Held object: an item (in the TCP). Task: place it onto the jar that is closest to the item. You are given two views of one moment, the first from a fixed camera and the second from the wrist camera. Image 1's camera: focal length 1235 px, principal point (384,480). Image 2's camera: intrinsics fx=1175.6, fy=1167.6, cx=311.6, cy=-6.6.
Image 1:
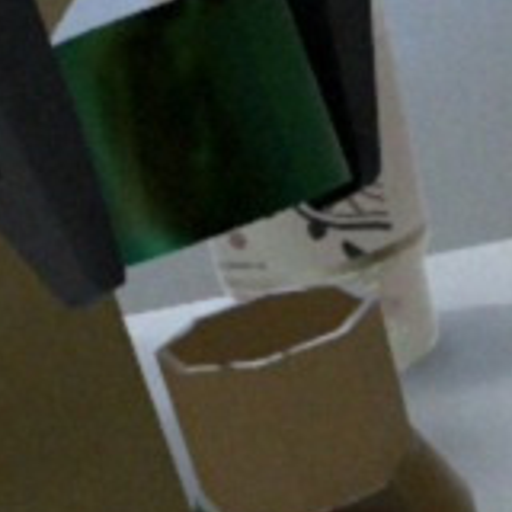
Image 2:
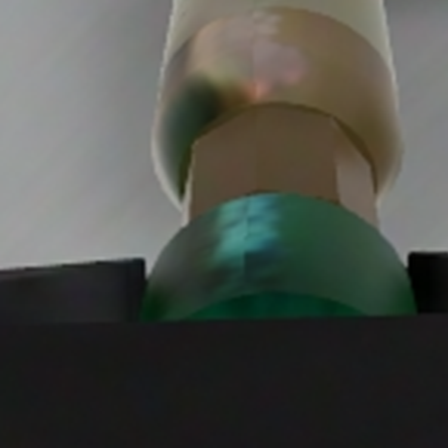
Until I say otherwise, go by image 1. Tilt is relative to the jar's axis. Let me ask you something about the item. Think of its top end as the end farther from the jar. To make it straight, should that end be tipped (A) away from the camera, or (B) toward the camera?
B

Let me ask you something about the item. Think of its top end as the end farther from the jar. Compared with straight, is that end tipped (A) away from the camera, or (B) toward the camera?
A

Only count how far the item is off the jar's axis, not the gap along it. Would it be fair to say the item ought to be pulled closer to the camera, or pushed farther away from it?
pulled

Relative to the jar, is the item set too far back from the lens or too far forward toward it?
Too far back from the lens, 3.2 mm.

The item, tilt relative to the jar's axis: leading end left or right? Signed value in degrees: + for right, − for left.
4
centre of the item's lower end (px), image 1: (220,226)
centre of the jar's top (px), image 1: (264,323)
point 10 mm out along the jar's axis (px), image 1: (239,241)
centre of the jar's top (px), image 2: (278,271)
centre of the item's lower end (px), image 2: (279,312)
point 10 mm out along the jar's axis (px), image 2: (279,326)
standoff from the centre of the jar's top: 11.5 mm
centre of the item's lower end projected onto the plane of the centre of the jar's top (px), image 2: (278,249)
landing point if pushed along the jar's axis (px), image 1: (248,320)

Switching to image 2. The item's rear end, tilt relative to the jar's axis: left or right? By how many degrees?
0°

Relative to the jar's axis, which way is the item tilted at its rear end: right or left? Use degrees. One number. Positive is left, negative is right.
0

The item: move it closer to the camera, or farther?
Farther

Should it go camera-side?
No.
